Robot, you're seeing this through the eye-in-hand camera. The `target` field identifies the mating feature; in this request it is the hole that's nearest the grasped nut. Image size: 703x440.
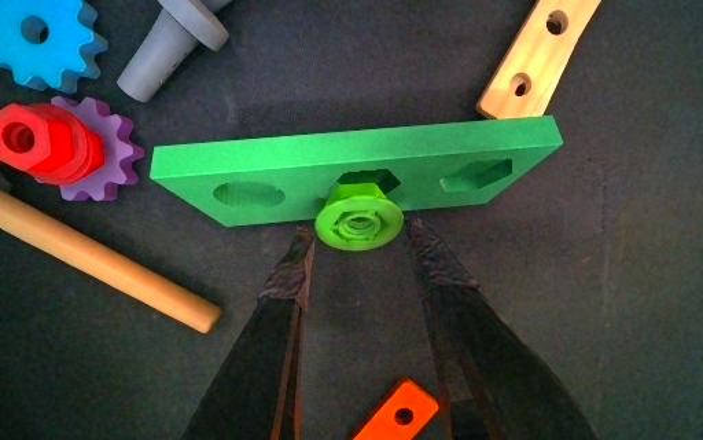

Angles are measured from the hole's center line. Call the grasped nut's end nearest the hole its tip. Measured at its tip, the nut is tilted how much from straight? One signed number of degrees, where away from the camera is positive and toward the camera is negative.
+20°
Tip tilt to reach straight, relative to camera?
20° toward the camera.
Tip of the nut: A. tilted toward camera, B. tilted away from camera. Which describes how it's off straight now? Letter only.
B
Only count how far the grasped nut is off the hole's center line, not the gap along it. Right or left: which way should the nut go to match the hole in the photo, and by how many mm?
Right, 4 mm
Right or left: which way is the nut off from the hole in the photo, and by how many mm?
Left, 4 mm
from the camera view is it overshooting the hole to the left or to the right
to the left
